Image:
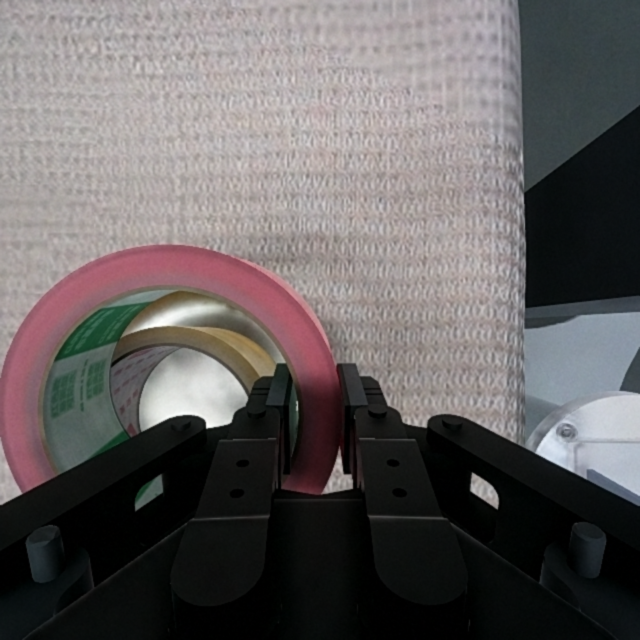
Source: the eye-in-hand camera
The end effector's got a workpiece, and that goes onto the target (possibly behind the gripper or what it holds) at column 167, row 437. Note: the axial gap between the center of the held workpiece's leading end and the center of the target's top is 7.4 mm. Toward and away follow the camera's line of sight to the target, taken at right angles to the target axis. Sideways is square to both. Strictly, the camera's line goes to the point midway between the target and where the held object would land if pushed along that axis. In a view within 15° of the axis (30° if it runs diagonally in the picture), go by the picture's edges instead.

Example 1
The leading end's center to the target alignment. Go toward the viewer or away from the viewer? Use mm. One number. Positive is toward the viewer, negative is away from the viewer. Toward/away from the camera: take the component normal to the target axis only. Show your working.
Leading end at (206, 382), target at (167, 437)
Gap along the axis ≈ 7.4 mm
Pushed straight on, it lands at (212, 380)
Its miss has a component of 65.8 px toward the viewer
Scale that way ≈ 2.38 px/mm
Offset = 65.8 / 2.38 = 27.6 mm
So: -27.6
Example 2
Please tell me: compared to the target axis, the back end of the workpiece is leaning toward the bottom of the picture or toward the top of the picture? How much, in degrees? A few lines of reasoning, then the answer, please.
Leading end at (206, 382)
30 mm back along its center line: (184, 404)
If it were straight, that would be at (177, 393)
The difference has a component of 12.4 px toward the bottom of the picture
At about 3.05 px/mm, that's 12.4 / 3.05 = 4.1 mm
Its back end leans asin(4.1 / 30) = 8° that way, so its leading end points toward the top of the picture
So: Down, 8°
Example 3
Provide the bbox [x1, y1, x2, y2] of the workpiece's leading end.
[77, 253, 334, 503]
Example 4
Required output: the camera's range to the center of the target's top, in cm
19.7 cm
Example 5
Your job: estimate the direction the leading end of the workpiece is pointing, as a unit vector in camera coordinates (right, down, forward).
[-0.02, -0.09, 1.00]
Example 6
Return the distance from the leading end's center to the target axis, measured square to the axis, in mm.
30.3 mm
